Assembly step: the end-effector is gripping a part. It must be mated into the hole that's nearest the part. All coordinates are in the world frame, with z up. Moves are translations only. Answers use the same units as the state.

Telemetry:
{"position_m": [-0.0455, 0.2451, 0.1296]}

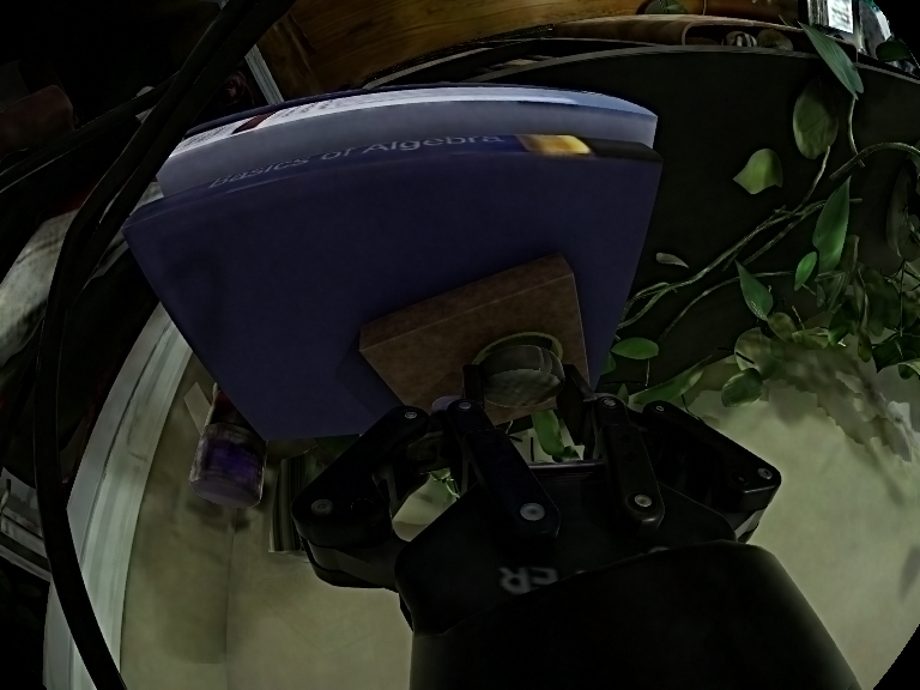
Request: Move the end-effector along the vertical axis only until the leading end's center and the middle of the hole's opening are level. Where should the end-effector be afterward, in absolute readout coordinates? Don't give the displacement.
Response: [-0.0455, 0.2451, 0.1256]
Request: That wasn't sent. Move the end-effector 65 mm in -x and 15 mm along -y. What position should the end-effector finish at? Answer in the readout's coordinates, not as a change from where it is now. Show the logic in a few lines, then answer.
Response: Now at [-0.0455, 0.2451, 0.1296]
Move by [-0.0650, -0.0150, 0.0000]
x: -0.0455 - 0.0650 = -0.1105
y: 0.2451 - 0.0150 = 0.2301
z: 0.1296 + 0.0000 = 0.1296
=> [-0.1105, 0.2301, 0.1296]
